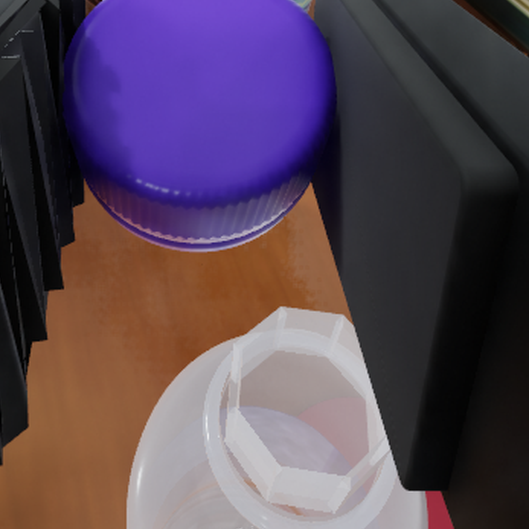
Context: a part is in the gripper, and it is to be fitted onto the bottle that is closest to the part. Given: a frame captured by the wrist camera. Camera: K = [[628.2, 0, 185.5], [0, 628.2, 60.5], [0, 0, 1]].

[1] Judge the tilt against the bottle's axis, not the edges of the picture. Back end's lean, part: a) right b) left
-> a
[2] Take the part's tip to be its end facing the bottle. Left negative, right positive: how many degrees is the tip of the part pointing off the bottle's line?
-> -3°
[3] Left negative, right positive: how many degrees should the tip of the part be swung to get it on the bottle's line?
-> 3°
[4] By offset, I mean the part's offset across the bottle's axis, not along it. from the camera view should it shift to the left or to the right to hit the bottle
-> to the right
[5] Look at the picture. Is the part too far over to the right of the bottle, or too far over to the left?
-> left
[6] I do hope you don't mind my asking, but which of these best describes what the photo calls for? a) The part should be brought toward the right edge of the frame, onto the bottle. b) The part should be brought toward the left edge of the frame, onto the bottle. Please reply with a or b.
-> a
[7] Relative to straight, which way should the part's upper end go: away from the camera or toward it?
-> Its upper end should go away from the camera.
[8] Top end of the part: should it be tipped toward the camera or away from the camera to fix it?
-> away
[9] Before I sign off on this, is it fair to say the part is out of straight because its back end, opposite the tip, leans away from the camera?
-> No
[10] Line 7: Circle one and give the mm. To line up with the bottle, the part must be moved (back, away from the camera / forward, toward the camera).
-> Forward, toward the camera, 14.0 mm
